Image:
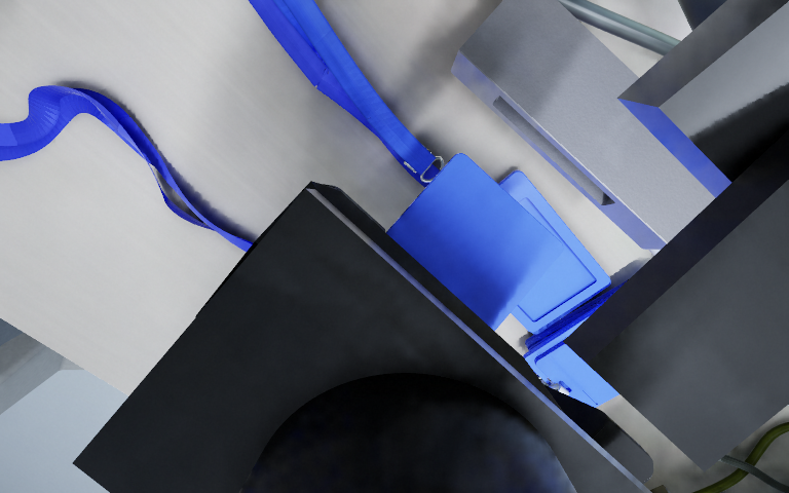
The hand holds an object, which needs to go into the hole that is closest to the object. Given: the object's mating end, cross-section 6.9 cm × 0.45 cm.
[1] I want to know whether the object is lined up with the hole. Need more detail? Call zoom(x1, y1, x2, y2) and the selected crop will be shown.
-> zoom(370, 70, 630, 330)
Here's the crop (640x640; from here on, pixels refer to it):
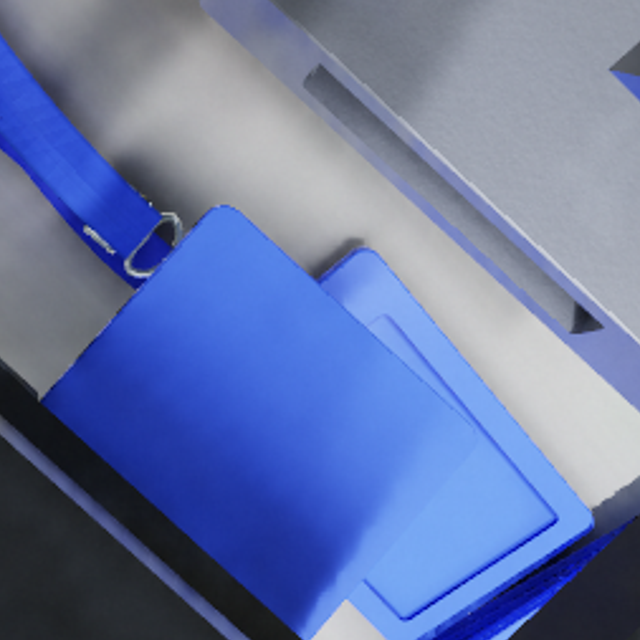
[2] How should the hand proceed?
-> It's lined up and straight, so slide it straight in.
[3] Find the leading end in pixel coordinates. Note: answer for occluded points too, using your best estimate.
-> (352, 318)
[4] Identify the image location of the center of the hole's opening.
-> (449, 203)
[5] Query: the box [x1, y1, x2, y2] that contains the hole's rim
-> [300, 61, 606, 335]
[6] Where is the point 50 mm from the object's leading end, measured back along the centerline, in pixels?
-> (181, 513)
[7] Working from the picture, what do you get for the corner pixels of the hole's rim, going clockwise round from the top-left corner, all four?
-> (318, 61), (606, 329), (571, 335), (300, 84)
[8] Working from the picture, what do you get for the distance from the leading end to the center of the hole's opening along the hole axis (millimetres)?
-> 30.2 mm
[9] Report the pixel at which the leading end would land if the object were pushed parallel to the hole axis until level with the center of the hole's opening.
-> (455, 202)
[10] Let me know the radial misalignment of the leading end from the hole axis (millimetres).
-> 1.7 mm
